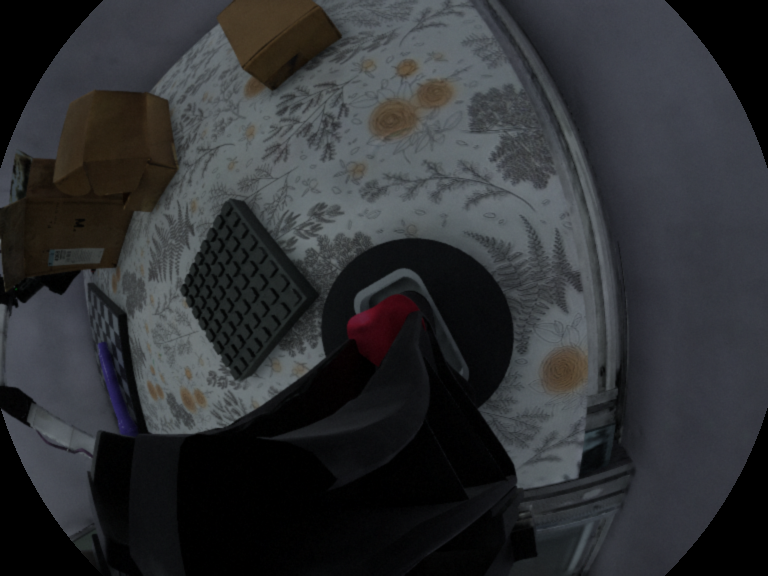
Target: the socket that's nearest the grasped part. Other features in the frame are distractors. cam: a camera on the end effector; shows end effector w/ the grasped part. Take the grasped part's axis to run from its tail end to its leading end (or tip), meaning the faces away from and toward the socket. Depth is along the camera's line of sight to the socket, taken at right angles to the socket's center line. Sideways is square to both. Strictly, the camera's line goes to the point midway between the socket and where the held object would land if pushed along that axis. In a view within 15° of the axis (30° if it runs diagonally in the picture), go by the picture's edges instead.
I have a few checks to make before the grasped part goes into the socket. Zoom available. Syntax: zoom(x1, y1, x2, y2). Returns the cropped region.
zoom(280, 150, 570, 440)
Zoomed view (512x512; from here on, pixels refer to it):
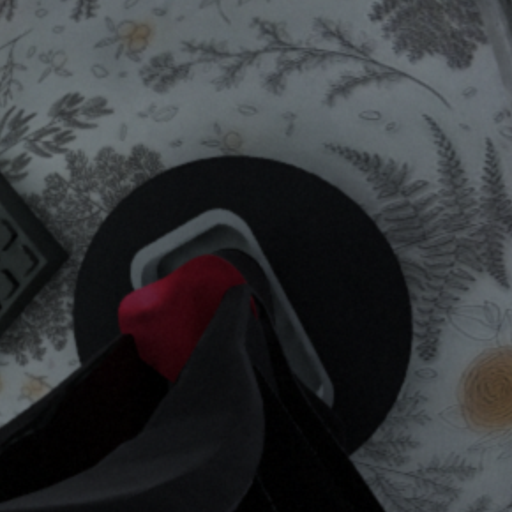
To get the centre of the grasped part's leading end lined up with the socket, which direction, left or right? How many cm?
left, 1.0 cm
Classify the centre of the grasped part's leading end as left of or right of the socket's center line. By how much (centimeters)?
right, 1.0 cm
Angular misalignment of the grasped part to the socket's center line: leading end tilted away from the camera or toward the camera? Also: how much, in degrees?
away, 5°
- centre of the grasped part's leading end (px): (242, 380)
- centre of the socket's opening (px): (231, 338)
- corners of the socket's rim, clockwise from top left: (130, 270), (232, 212), (334, 404), (228, 447)
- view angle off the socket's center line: 20°
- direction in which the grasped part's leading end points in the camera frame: [0.26, -0.02, 0.97]
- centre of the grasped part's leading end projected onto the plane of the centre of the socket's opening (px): (257, 351)
